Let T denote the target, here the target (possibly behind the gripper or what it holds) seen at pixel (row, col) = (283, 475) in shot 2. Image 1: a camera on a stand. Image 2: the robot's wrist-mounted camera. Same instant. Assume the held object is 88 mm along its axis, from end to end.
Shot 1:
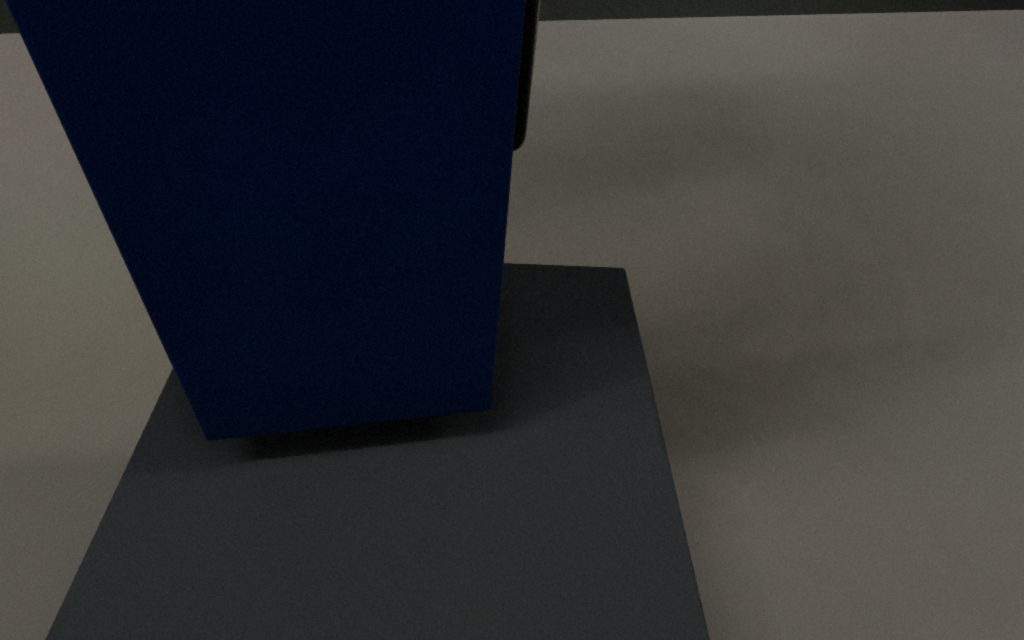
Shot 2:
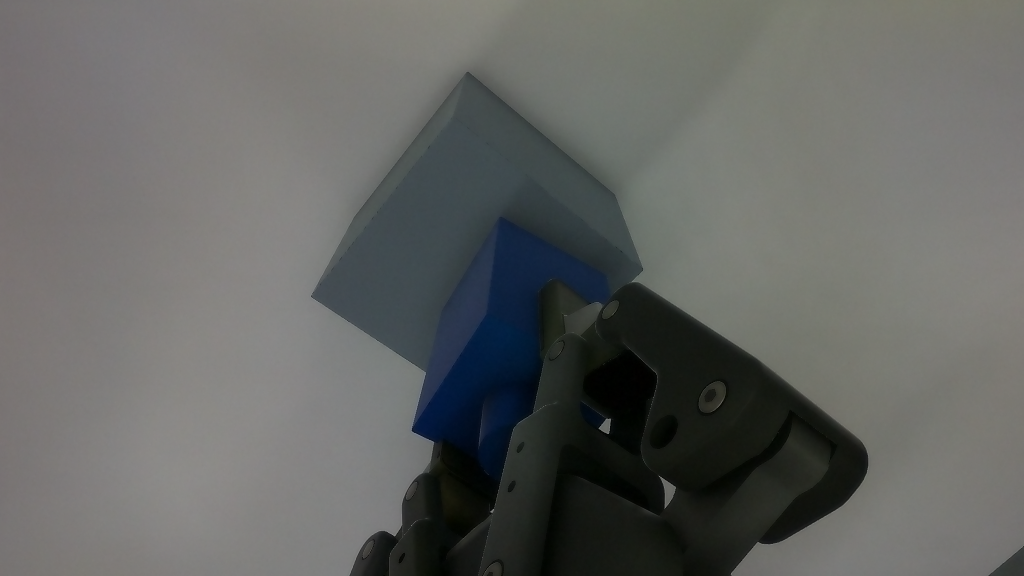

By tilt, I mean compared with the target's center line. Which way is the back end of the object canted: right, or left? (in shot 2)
It's canted left.
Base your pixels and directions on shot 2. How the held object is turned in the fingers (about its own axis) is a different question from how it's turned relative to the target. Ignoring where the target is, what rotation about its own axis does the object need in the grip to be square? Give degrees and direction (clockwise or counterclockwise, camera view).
9.2° clockwise
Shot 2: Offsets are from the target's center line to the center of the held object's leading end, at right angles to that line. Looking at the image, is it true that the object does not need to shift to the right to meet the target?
Yes
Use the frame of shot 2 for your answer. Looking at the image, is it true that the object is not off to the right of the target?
No
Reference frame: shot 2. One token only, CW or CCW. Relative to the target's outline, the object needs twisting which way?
CW
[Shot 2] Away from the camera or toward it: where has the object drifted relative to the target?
Toward it
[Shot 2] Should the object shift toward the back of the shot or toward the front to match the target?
Toward the back
